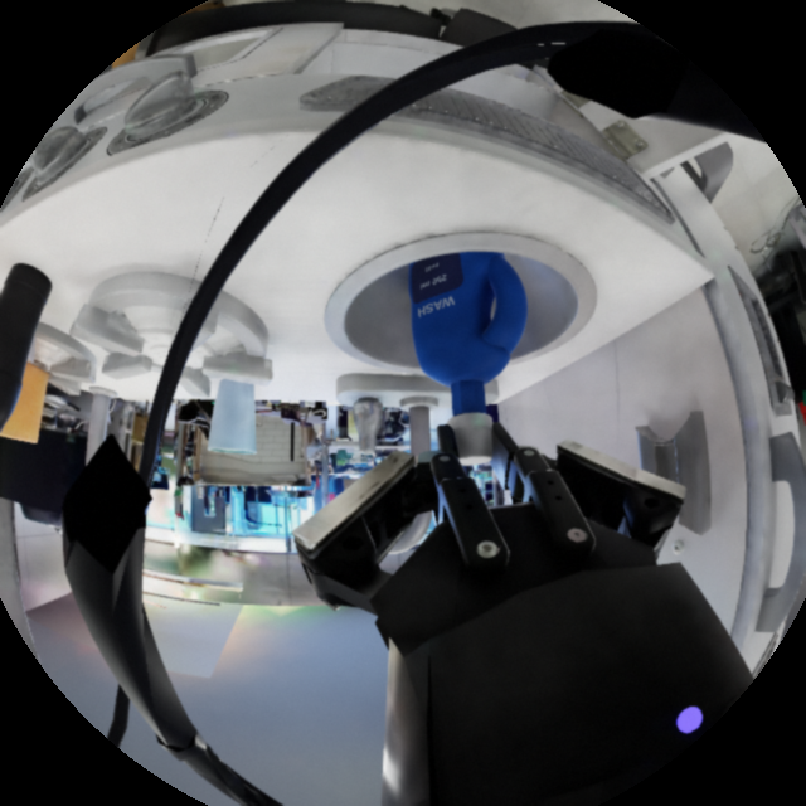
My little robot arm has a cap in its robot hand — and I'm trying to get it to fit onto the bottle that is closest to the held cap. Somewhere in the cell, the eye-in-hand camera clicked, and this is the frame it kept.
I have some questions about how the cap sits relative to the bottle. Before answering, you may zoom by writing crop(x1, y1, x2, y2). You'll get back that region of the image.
crop(400, 380, 530, 510)
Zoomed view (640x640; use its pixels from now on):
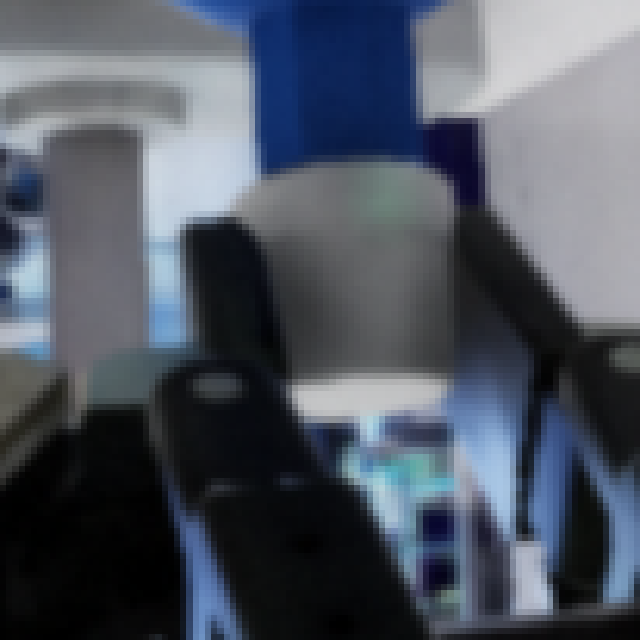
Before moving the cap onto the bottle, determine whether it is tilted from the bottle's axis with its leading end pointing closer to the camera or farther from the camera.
Farther
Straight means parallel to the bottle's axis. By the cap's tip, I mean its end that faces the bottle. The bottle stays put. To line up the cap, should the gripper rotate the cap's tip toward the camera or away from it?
Rotate the tip 10° toward the camera.
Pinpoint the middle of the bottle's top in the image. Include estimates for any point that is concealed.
[342, 175]
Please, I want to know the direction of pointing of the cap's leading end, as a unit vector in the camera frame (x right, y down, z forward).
[-0.01, -0.92, 0.40]
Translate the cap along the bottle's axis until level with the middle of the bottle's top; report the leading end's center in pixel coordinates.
[338, 172]
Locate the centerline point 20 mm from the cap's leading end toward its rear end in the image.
[354, 373]
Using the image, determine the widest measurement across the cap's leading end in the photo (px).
224 px
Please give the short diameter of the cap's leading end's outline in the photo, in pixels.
77 px
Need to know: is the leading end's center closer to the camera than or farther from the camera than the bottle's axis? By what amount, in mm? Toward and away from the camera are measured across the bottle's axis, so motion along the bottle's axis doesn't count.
Can't tell exactly from this view: probably between 6 mm closer and 10 mm farther. I'd look again from closer, or from another side.
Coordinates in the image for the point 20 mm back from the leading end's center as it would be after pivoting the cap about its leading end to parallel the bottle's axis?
[352, 378]
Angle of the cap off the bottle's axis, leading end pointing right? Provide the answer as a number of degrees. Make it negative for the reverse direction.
-1
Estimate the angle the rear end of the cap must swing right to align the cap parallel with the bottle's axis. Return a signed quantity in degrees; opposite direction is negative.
-1
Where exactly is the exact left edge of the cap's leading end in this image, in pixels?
[228, 210]
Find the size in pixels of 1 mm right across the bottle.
8.7
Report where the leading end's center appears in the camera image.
[340, 200]
